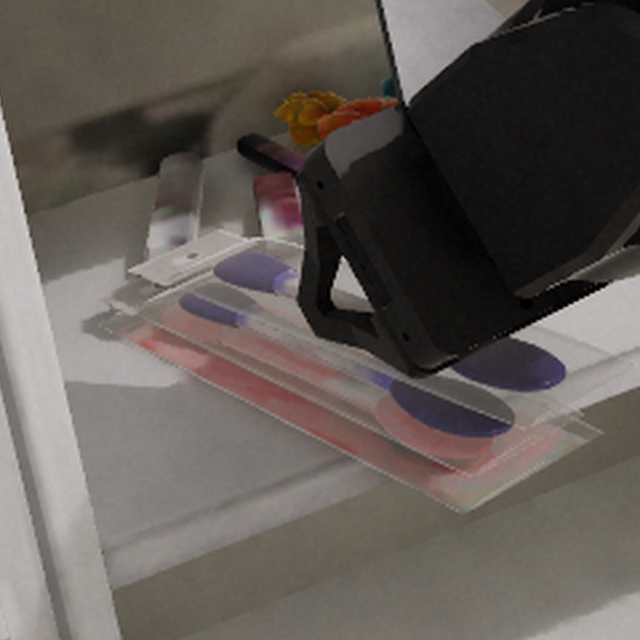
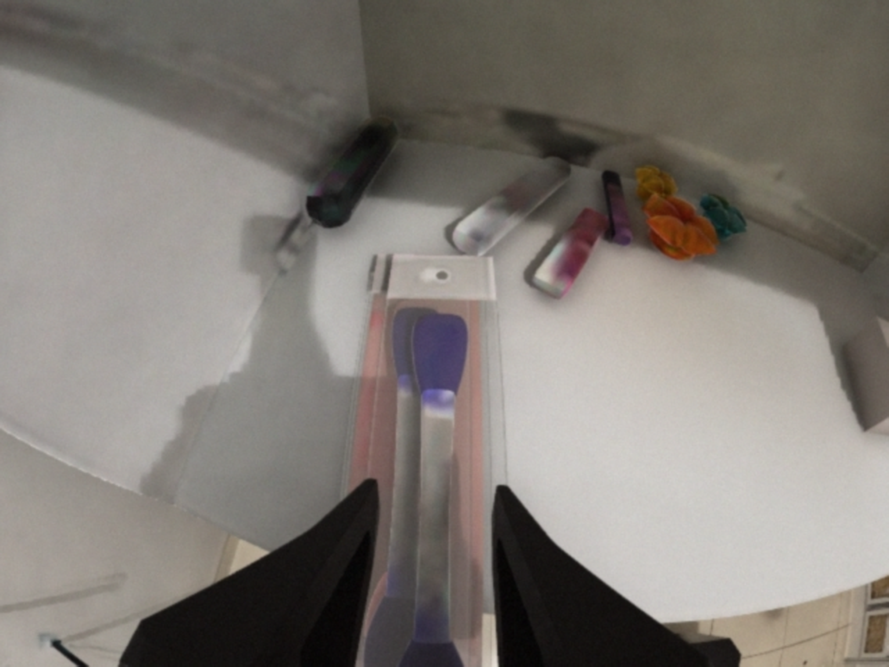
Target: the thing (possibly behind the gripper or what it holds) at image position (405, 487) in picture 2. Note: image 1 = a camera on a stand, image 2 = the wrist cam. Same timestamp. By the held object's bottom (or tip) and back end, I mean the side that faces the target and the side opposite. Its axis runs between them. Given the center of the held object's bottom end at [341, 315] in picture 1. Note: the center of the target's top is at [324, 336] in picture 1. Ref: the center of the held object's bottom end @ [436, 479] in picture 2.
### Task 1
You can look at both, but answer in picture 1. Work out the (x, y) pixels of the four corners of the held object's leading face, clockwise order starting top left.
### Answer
[128, 274], [220, 232], [624, 371], [513, 434]

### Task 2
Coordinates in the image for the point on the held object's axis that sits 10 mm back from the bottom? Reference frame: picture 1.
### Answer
[336, 288]

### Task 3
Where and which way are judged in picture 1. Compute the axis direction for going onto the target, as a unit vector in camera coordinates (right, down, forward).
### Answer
[0.21, 0.91, 0.35]

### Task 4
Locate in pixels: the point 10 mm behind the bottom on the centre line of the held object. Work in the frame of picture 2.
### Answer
[435, 472]

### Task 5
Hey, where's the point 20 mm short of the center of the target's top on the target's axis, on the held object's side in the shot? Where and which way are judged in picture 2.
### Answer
[399, 474]

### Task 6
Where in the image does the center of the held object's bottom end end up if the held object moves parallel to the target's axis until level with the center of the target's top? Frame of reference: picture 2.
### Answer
[436, 481]

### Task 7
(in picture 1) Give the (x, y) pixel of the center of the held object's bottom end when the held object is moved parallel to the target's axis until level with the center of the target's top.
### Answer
[342, 323]

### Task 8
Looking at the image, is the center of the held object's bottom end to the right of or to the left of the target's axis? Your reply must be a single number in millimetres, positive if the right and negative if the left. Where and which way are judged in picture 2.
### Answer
10

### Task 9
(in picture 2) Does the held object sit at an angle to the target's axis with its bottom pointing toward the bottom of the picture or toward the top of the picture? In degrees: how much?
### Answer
Down, 1°

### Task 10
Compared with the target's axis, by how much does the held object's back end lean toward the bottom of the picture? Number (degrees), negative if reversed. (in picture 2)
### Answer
-1

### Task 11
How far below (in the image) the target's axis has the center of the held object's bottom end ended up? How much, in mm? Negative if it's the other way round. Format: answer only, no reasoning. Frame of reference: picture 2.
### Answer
-2

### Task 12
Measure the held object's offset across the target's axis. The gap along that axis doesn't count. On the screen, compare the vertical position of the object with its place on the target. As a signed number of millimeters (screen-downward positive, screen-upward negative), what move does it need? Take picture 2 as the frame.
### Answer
+2 mm

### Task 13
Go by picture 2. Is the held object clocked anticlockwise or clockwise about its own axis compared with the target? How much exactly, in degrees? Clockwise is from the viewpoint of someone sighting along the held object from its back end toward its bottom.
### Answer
0°
